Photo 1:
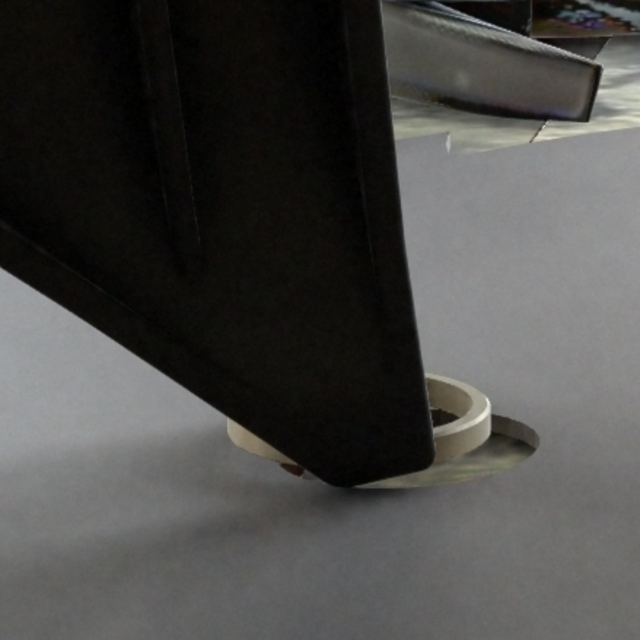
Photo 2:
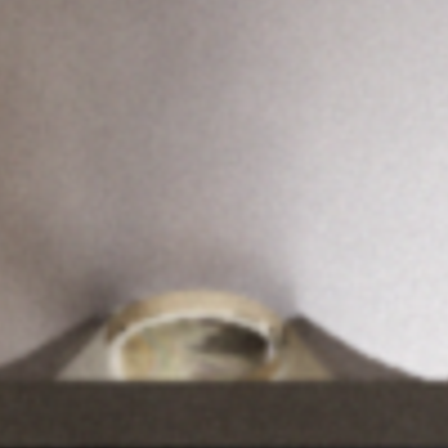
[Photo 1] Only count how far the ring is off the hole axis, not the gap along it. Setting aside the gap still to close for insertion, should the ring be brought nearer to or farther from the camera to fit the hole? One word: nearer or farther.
nearer
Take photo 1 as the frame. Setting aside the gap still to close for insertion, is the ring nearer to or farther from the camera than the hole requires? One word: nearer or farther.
farther
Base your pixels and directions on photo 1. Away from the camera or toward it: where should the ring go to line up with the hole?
Toward it
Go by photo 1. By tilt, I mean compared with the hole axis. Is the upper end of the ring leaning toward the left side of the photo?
No
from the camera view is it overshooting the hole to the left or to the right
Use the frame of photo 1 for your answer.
to the left
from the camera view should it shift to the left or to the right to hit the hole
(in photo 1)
to the right
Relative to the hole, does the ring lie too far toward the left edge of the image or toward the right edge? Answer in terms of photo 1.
It lies too far toward the left edge.
